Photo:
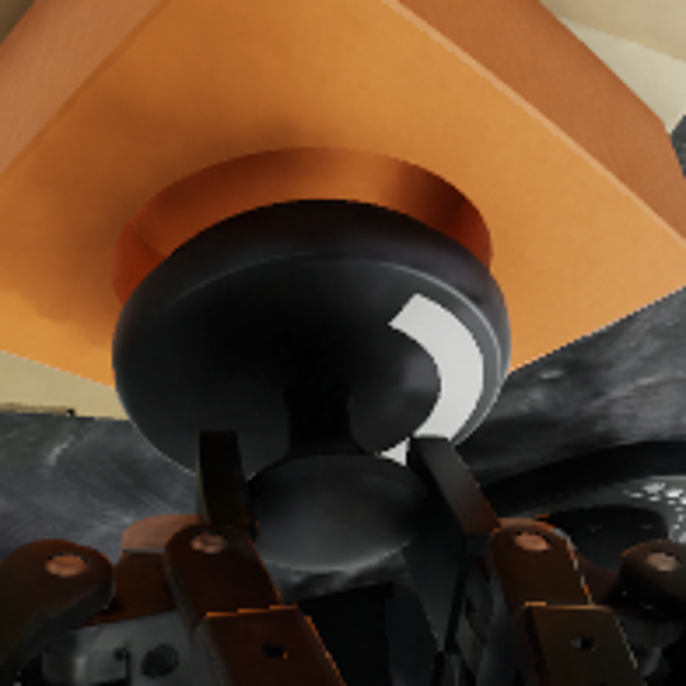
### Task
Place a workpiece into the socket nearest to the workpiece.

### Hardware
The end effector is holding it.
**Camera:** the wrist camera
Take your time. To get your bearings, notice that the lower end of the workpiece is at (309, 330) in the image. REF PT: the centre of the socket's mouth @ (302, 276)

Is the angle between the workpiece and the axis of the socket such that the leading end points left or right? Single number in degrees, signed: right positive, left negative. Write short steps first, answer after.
Leading end at (309, 330)
30 mm back along its center line: (323, 458)
If it were straight, that would be at (319, 472)
The difference has a component of 5.1 px right
At about 5.6 px/mm, that's 5.1 / 5.6 = 0.9 mm
Its rear end leans asin(0.9 / 30) = 2° that way, so its leading end points left
Answer: -2

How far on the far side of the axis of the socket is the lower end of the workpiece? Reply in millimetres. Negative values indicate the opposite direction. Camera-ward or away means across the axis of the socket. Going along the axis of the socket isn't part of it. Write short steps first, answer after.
Leading end at (309, 330), socket at (302, 276)
Gap along the axis ≈ 12.4 mm
Pushed straight in, it lands at (305, 277)
Its miss has a component of 1.7 px away from the camera
Scale that way ≈ 2.83 px/mm
Offset = 1.7 / 2.83 = 0.6 mm
Answer: +0.6

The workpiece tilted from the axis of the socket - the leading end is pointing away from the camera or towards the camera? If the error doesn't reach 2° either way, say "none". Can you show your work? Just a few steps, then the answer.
Leading end at (309, 330)
30 mm back along its center line: (323, 458)
If it were straight, that would be at (319, 472)
The difference has a component of 11.5 px towards the camera
At about 2.24 px/mm, that's 11.5 / 2.24 = 5.1 mm
Its rear end leans asin(5.1 / 30) = 10° that way, so its leading end points away from the camera
Answer: away

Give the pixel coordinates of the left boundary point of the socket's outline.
(114, 291)

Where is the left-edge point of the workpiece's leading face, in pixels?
(138, 347)

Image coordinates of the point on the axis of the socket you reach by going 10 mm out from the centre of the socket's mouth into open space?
(305, 318)

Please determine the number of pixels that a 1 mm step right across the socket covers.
5.0

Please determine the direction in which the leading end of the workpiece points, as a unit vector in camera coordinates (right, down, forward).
[0.00, -0.81, 0.59]
